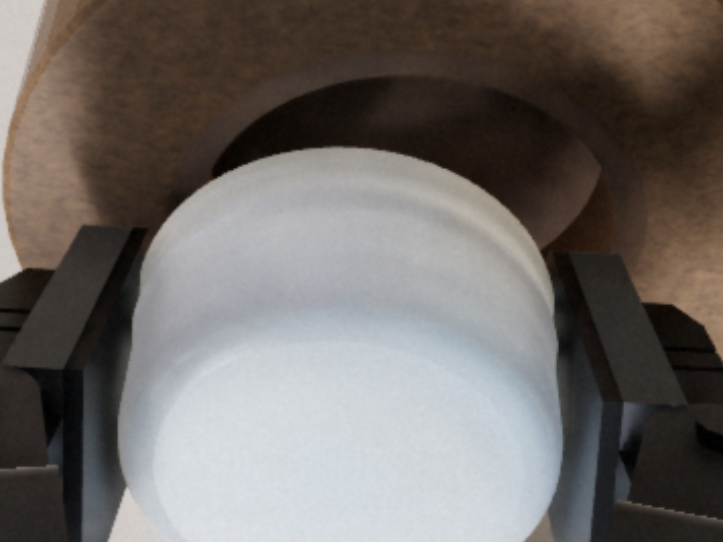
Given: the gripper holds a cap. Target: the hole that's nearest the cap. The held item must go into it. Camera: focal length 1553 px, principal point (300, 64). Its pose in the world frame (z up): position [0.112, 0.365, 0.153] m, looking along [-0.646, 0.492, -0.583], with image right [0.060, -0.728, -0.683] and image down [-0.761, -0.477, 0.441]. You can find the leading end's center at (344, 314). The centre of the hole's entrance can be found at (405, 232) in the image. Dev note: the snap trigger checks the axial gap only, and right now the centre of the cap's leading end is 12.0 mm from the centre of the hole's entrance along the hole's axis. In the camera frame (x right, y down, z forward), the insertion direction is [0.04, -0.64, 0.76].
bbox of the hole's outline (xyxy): [199, 75, 615, 365]
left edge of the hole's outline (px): (198, 229)
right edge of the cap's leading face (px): (554, 319)
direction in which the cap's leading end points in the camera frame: [0.05, -0.54, 0.84]
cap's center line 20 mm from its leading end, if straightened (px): (339, 487)
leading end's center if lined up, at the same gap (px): (406, 320)
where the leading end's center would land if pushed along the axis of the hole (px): (347, 227)

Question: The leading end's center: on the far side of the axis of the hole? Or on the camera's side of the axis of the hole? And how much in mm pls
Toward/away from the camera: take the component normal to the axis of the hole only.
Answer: camera's side, 0.7 mm

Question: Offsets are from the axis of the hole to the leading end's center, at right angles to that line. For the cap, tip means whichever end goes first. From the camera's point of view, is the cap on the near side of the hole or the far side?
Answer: The near side.

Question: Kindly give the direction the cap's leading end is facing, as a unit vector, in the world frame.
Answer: [-0.13, 0.63, -0.76]

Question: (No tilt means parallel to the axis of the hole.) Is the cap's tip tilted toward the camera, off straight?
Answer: No.

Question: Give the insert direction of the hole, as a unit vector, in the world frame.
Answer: [0.00, 0.65, -0.76]

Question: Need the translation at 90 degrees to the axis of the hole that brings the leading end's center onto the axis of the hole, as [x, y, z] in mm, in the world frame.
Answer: [-0.2, -4.7, -4.0]
